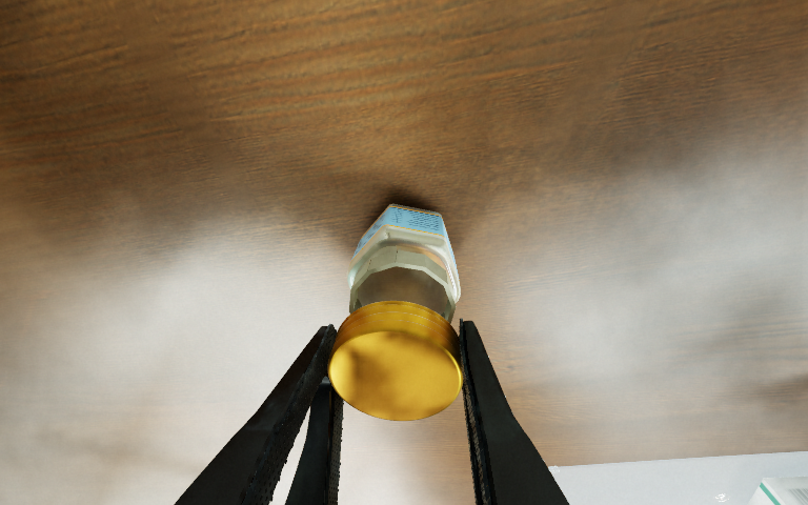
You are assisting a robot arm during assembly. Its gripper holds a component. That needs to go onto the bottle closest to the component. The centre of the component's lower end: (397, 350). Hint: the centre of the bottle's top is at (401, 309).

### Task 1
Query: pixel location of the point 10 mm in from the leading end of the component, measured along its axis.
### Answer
(394, 376)
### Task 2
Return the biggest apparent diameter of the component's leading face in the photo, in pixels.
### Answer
126 px
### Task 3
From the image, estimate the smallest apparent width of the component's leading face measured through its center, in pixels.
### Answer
92 px
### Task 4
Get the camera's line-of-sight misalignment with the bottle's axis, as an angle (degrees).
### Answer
39 degrees
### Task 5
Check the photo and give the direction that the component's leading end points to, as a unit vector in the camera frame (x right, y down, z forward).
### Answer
[0.08, -0.46, 0.88]
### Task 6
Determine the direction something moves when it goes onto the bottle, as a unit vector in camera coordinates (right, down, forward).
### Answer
[0.05, -0.46, 0.89]
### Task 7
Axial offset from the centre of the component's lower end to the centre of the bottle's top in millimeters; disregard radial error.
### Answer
6.9 mm
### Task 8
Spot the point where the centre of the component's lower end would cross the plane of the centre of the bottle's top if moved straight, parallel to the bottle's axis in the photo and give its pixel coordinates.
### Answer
(399, 335)
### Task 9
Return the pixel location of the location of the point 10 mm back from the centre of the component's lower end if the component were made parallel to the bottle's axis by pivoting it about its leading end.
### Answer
(395, 376)
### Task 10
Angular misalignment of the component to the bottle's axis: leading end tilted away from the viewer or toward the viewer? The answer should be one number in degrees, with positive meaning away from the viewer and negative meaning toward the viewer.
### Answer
0
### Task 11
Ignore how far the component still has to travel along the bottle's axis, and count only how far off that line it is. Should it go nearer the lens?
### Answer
Yes
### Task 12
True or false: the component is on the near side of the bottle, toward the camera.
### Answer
False
